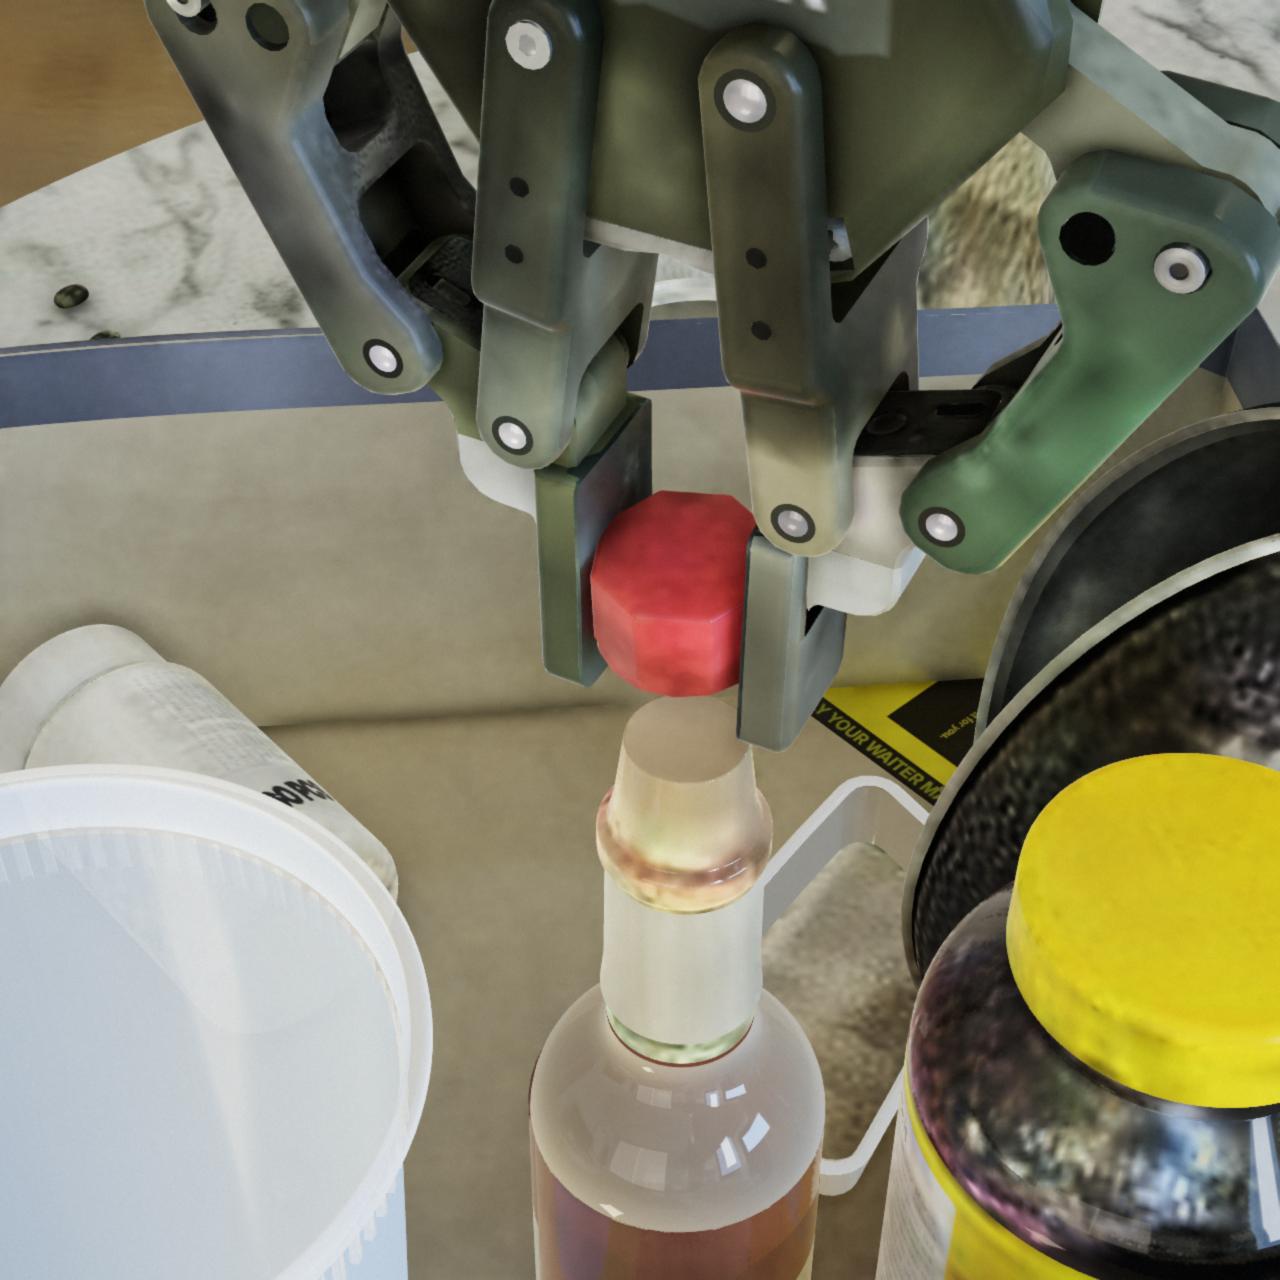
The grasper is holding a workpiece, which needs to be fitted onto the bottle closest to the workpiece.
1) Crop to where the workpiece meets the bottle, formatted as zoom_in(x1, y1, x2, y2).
zoom_in(400, 440, 860, 900)
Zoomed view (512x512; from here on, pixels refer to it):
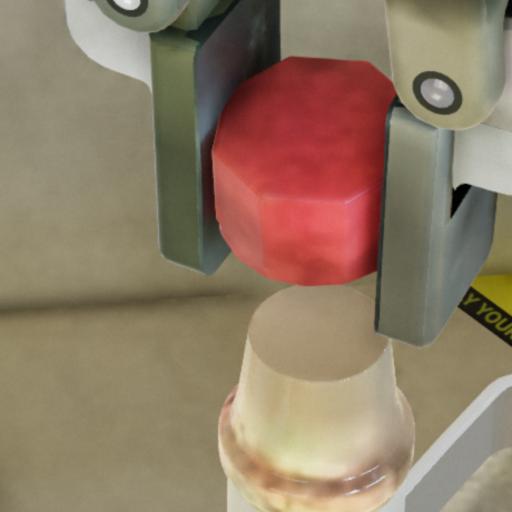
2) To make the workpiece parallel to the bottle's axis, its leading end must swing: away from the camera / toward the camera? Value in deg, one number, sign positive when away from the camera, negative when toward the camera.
-5
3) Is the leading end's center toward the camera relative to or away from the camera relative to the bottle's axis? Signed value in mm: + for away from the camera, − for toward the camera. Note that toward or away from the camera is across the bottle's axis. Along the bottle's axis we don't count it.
-1.8
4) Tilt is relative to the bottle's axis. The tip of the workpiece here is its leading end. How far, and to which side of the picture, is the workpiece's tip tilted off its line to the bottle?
2° to the right
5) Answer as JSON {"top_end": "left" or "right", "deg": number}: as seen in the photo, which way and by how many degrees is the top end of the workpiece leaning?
{"top_end": "left", "deg": 2}
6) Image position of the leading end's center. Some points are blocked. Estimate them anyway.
x=318, y=210
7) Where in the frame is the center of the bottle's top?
x=319, y=331
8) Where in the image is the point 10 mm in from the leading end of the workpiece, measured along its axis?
x=317, y=153
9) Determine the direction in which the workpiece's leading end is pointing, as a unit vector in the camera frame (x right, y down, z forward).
[0.03, 0.67, 0.74]
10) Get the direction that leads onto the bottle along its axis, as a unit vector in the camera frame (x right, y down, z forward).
[0.00, 0.73, 0.68]
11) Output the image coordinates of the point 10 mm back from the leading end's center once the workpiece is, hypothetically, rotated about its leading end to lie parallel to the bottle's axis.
x=319, y=148
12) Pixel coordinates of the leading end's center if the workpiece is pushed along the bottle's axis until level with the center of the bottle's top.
x=315, y=341
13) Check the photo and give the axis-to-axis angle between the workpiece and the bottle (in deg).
5
